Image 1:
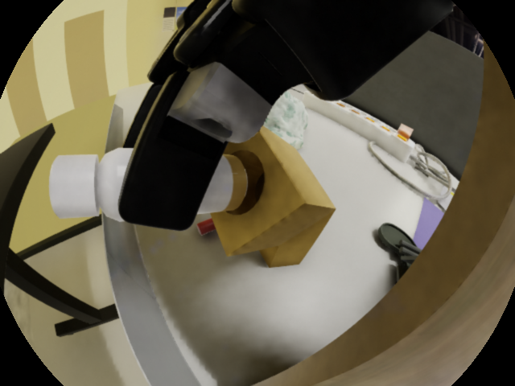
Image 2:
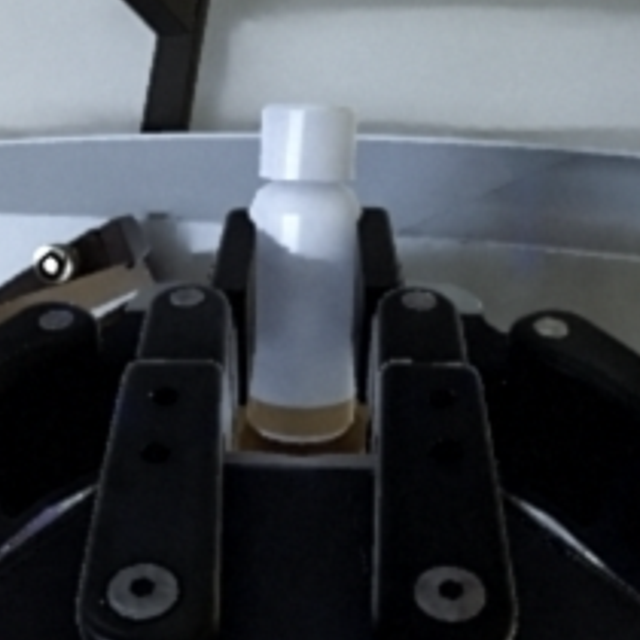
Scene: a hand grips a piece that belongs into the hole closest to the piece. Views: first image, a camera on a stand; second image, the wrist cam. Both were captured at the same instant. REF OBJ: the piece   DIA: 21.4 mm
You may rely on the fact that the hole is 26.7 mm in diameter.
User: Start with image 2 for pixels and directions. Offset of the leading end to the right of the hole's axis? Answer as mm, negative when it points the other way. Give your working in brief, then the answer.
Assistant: Leading end at (299, 425), hole at (302, 436)
Gap along the axis ≈ 2.3 mm
Pushed straight in, it lands at (300, 434)
Its miss has a component of 1.3 px left
Scale that way ≈ 4.91 px/mm
Offset = 1.3 / 4.91 = 0.3 mm
So: -0.3
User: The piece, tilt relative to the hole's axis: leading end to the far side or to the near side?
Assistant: near side
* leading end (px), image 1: (233, 182)
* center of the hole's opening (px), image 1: (237, 181)
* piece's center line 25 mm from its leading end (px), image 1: (171, 183)
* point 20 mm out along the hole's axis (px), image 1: (196, 172)
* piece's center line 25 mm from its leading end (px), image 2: (303, 304)
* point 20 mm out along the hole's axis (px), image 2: (293, 349)
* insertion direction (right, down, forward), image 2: [0.07, 0.87, 0.48]
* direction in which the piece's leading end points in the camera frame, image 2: [-0.04, 0.96, 0.29]
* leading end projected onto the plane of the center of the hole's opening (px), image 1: (236, 183)
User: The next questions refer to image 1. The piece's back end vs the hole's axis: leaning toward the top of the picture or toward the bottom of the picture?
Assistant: down
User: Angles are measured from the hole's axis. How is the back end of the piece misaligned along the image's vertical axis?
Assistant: Tilted down
